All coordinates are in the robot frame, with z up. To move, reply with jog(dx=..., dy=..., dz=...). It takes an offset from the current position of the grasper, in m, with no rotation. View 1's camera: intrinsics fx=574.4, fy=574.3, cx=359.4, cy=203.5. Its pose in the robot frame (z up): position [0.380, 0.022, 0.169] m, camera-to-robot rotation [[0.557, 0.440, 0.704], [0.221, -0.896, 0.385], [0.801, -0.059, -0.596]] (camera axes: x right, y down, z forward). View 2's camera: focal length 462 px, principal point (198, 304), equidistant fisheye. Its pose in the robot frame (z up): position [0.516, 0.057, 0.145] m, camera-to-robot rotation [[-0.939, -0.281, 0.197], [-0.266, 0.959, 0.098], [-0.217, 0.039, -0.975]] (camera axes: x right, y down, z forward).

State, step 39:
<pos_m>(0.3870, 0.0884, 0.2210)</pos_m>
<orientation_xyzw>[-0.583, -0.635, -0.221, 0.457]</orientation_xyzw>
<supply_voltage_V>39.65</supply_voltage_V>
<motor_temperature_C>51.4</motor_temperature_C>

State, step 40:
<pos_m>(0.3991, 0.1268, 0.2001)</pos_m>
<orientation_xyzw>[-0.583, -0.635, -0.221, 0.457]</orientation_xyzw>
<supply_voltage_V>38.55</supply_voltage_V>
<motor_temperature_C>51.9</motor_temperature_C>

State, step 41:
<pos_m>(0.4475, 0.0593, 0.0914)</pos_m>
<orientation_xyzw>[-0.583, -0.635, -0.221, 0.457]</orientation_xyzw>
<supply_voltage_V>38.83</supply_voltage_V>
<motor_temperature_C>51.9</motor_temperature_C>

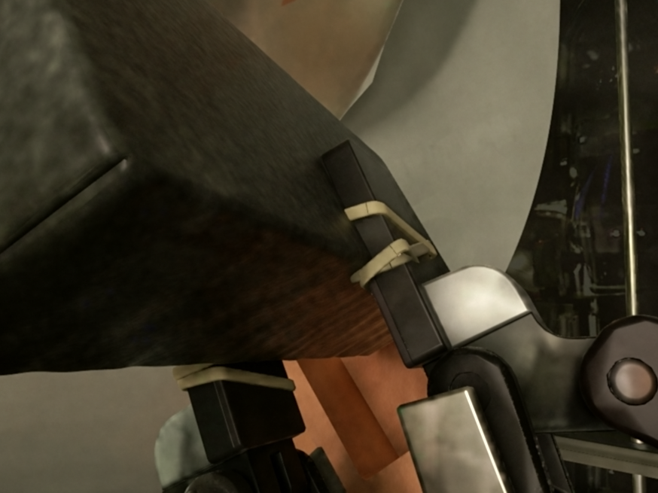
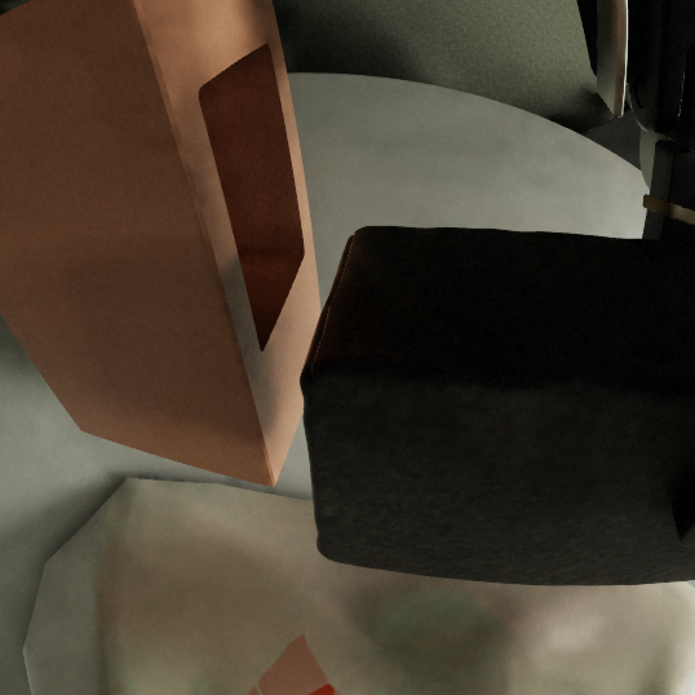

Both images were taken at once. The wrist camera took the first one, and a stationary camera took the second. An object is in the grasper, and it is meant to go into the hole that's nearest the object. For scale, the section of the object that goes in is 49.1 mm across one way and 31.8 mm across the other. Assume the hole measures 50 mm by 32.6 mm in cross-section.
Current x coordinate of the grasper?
0.4475 m

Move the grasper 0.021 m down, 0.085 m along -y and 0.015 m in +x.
jog(dx=0.0150, dy=-0.0850, dz=-0.0210)
